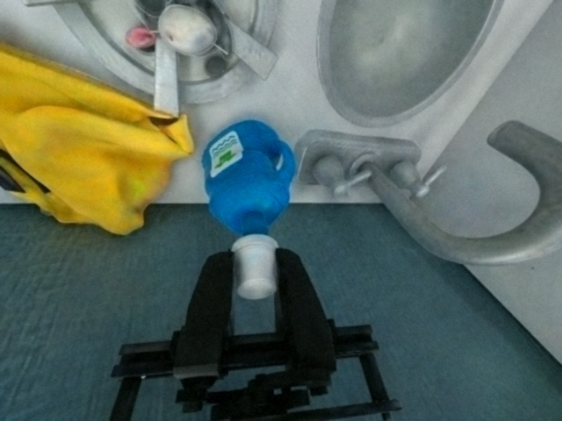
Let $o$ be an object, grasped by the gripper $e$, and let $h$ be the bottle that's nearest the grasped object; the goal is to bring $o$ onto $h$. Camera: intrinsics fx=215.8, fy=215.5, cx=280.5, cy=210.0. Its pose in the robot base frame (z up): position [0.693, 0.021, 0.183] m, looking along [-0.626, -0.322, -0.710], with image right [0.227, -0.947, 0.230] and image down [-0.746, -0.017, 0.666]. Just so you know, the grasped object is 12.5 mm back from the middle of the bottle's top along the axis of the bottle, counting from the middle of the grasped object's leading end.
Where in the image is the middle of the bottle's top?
(255, 233)
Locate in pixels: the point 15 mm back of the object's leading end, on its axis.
(256, 273)
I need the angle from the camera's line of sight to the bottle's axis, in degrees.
49°
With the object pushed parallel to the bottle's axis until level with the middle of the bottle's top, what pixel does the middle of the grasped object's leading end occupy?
(252, 231)
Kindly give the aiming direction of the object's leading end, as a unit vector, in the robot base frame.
[0.03, -0.10, -0.99]
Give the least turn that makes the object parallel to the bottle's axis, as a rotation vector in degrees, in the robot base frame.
[6, 2, 0]
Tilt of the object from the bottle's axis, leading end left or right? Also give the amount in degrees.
right, 6°
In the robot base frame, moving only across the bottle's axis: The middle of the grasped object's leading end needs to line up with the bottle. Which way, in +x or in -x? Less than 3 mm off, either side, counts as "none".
none
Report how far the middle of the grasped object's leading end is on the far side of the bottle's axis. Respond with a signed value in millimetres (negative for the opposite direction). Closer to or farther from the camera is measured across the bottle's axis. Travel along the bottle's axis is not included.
-2.7
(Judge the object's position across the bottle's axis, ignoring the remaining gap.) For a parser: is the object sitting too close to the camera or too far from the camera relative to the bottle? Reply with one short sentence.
It is too close to the camera.
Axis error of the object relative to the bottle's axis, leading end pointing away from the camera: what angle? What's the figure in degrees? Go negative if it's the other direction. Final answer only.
0
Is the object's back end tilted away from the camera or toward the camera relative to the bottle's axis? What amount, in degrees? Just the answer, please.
0°
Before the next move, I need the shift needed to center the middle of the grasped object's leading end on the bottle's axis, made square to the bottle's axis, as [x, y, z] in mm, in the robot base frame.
[-2.1, -2.5, 0.0]
